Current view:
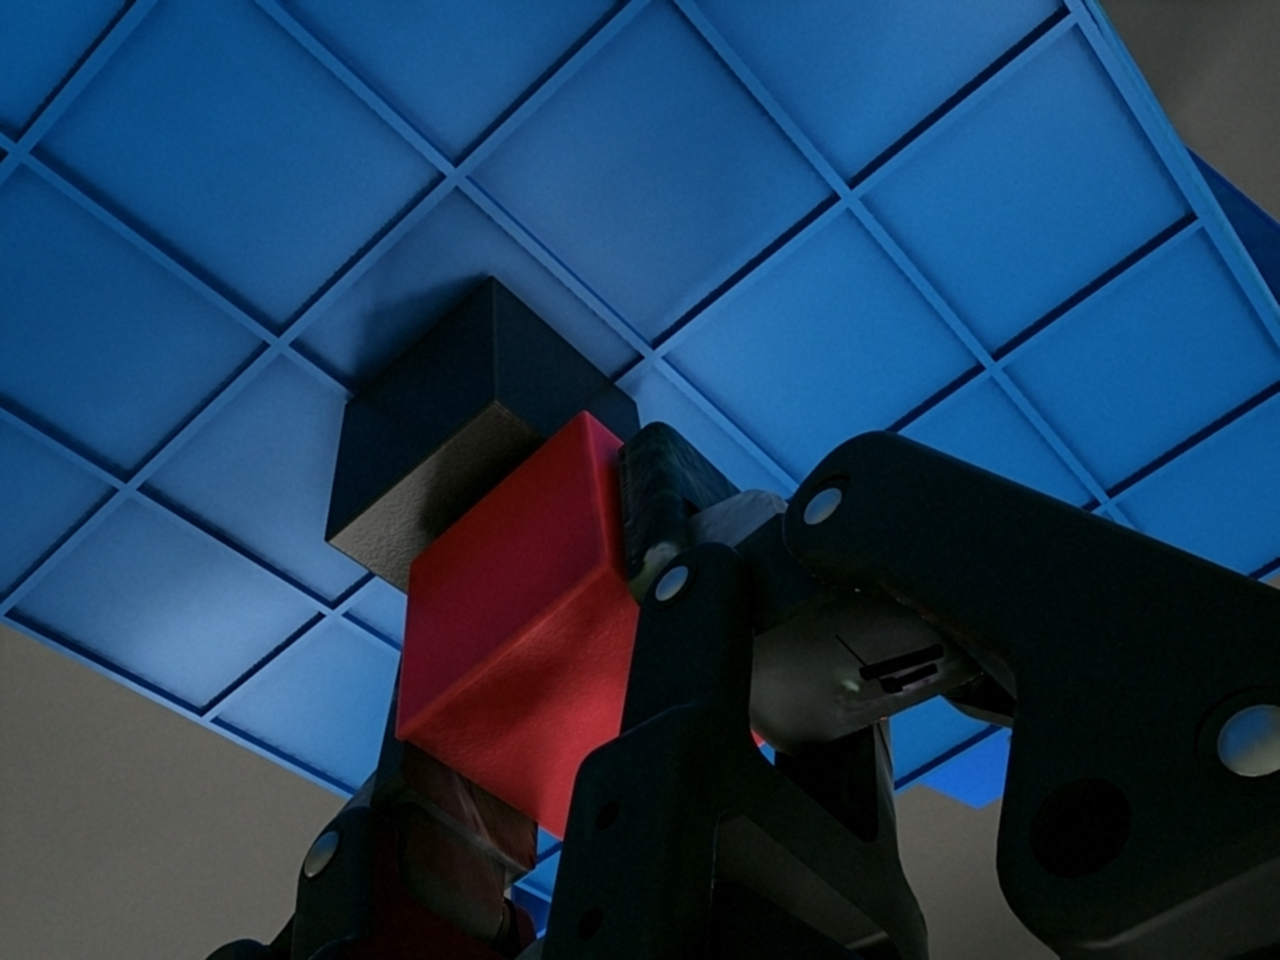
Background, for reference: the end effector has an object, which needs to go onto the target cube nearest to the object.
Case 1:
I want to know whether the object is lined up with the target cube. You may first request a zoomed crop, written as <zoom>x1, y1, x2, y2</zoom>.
<zoom>150, 190, 920, 960</zoom>
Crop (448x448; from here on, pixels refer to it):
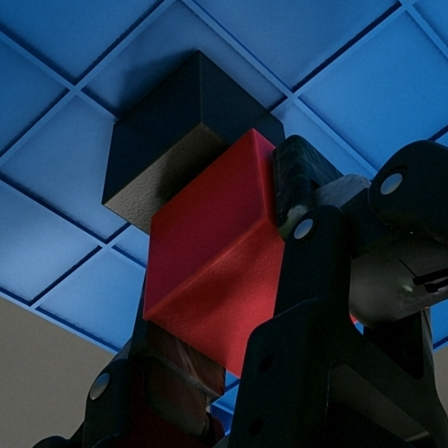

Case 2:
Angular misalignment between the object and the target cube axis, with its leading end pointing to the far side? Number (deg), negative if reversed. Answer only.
6

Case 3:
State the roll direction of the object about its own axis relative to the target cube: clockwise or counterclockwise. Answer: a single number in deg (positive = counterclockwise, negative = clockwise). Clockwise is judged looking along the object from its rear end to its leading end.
1

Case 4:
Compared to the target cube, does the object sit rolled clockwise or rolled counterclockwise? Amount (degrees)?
1° counterclockwise

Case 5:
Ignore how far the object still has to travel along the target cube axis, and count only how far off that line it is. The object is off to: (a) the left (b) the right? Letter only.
b

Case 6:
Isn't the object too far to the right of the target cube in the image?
Yes

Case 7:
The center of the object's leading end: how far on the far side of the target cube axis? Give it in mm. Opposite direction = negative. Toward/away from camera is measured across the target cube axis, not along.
1.3

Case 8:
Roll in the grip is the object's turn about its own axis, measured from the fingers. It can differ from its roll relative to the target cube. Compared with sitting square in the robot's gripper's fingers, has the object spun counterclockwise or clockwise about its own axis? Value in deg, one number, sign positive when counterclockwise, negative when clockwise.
0
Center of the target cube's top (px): (201, 202)
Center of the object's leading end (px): (250, 213)
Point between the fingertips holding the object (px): (241, 219)
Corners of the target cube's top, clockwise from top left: (99, 205), (199, 120), (299, 200), (201, 271)
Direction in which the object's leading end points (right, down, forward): [-0.11, -0.54, 0.84]
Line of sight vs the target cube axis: 41°
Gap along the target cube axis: 3.7 mm
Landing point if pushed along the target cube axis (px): (249, 203)
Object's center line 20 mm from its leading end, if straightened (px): (257, 272)
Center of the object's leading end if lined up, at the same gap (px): (201, 212)
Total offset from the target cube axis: 12.3 mm
